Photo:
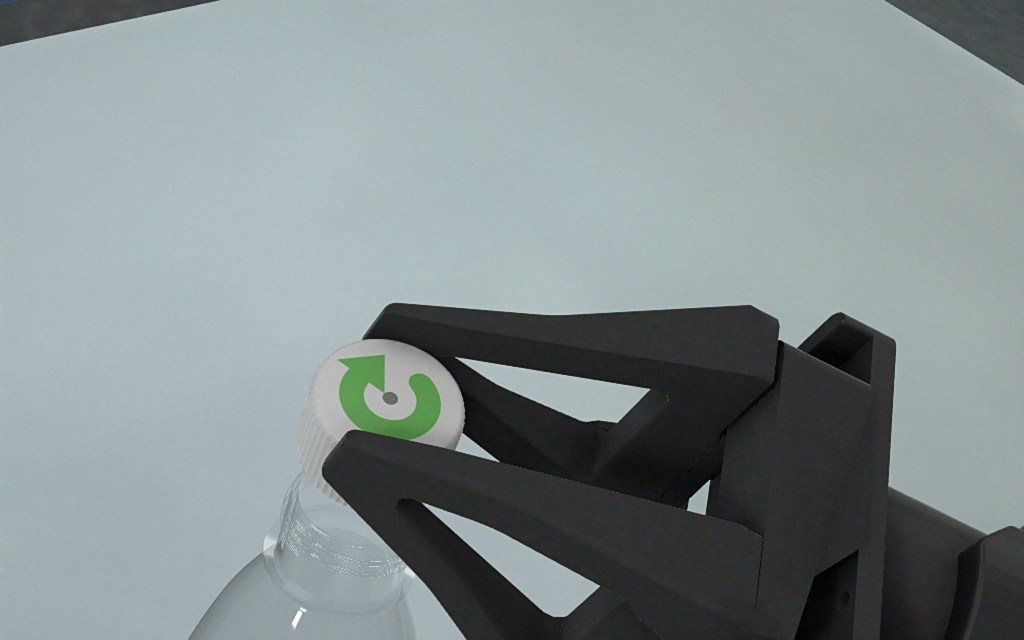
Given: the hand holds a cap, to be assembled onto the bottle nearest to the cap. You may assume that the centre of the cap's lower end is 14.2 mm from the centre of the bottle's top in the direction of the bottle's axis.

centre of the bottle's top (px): (357, 501)
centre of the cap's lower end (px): (371, 447)
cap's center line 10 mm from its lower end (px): (382, 418)
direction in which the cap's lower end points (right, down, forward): [-0.26, 0.62, 0.74]
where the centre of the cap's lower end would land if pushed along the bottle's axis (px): (356, 499)
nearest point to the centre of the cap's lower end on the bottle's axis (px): (373, 450)
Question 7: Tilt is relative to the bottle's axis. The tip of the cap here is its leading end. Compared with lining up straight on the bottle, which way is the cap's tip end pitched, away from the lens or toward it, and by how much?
Away from the lens, 13°
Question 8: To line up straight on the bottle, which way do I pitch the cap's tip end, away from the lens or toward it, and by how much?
Toward the lens, 13°
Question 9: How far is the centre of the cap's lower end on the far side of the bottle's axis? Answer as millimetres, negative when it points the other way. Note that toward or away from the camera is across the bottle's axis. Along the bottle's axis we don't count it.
0.6
